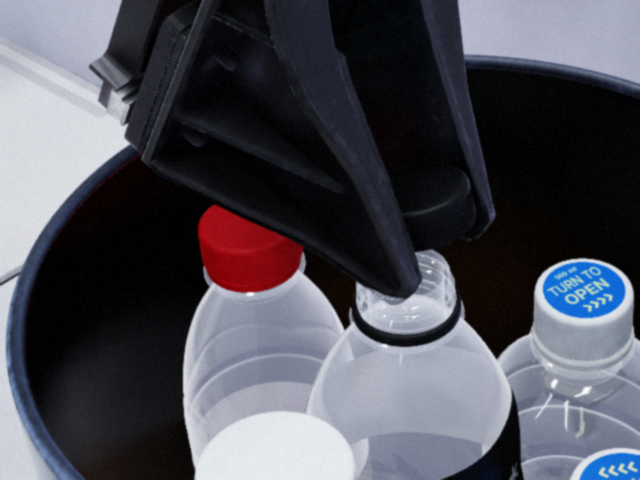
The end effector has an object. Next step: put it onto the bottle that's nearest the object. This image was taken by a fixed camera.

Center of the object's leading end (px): [421, 223]
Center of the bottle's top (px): [404, 271]
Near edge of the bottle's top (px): [405, 301]
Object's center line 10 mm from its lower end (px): [415, 192]
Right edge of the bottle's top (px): [450, 270]
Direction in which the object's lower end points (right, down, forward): [0.21, 0.85, 0.49]
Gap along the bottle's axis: 8.8 mm
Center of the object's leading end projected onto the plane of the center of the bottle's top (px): [422, 248]

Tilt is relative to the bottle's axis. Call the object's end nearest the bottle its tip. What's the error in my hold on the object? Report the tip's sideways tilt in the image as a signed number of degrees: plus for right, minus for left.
8°

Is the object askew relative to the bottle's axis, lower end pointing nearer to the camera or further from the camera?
Nearer

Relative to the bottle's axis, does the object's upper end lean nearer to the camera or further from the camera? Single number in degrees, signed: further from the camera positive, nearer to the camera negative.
8

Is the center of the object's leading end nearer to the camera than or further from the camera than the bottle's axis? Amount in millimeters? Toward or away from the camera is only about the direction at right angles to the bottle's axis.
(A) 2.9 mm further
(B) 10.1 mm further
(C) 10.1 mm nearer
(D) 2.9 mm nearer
B
